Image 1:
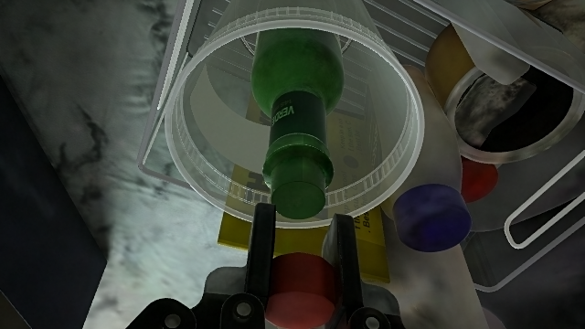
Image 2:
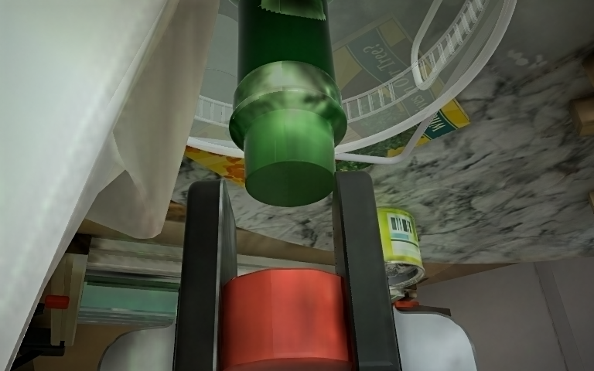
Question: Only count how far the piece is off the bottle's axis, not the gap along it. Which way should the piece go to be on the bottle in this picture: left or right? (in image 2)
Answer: right
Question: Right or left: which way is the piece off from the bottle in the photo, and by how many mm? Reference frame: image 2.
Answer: Left, 2.0 mm
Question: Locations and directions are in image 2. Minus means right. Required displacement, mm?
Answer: -2.0 mm
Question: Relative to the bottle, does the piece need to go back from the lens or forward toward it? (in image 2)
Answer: Back from the lens, 7.2 mm.
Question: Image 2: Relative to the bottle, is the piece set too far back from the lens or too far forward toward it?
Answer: Too far forward toward the lens, 7.2 mm.
